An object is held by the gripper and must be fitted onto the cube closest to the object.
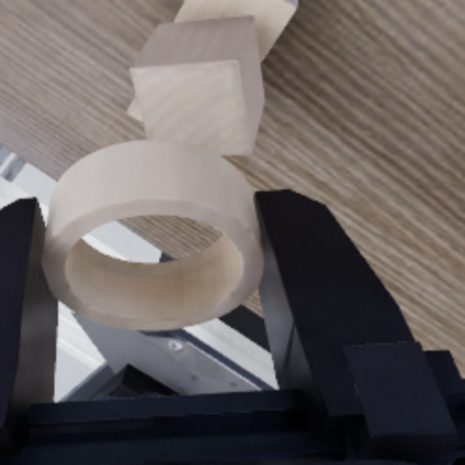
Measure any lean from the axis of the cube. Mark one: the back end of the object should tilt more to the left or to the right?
left
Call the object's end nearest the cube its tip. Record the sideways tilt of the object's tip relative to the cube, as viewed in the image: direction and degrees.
Left, 18°
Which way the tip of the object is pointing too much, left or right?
It points too much to the left.
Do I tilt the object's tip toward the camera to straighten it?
No.
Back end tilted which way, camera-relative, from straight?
Away from the camera.
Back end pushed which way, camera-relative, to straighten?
Toward the camera.
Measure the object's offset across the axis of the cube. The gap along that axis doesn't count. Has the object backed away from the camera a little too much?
No
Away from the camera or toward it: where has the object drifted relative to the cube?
Toward it
